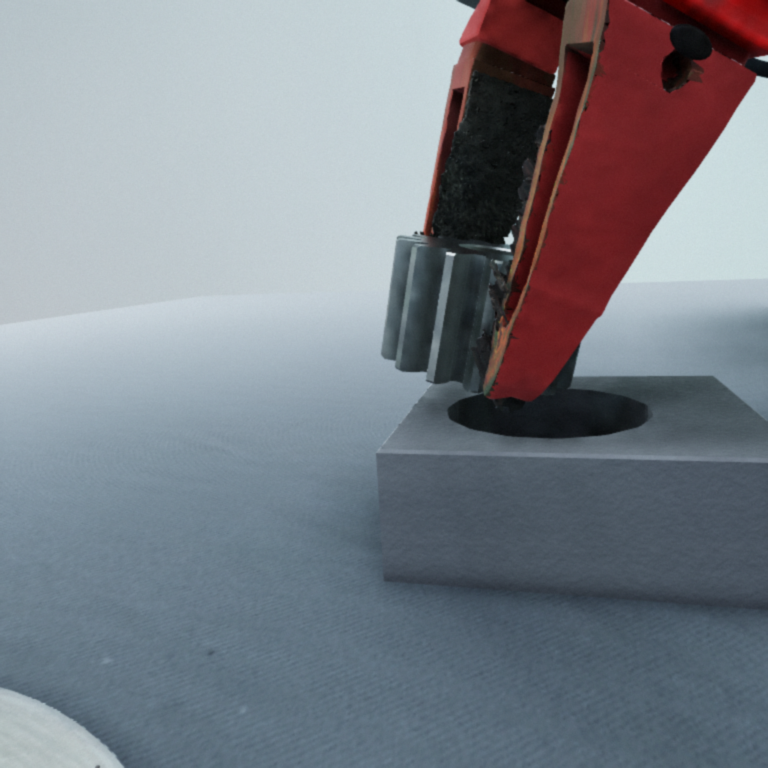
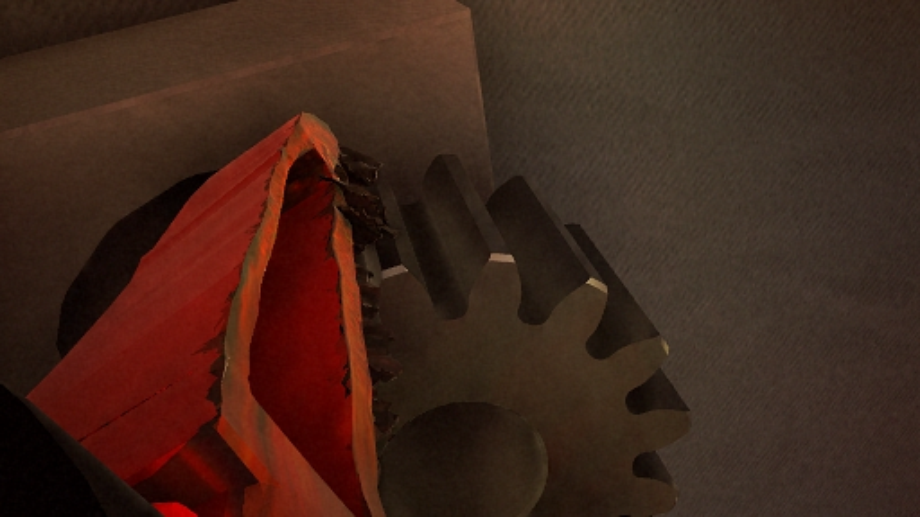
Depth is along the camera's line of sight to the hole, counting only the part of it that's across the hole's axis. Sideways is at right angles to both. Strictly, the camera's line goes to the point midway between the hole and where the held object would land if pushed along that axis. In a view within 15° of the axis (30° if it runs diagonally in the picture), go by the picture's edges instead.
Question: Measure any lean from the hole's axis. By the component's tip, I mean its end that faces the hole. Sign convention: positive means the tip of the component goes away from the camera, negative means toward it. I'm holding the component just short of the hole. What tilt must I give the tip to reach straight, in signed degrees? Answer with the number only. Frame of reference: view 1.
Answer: -4

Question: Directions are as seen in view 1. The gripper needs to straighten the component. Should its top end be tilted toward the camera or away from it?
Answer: away

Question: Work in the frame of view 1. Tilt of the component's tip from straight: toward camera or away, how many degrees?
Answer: Away, 4°

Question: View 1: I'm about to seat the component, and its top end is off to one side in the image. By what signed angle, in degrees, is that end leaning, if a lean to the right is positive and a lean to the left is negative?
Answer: 12°

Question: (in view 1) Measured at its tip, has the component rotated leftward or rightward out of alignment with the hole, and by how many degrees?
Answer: Leftward, 12°

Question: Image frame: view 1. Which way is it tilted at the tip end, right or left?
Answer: left

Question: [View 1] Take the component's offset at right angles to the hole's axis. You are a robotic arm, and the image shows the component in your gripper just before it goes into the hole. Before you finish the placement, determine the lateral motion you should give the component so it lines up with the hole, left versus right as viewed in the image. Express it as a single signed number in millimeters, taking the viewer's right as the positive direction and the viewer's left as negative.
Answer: +15.4 mm

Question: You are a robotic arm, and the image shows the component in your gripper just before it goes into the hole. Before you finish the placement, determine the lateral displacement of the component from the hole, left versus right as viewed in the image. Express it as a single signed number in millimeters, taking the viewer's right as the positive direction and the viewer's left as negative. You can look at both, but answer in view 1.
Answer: -15.4 mm
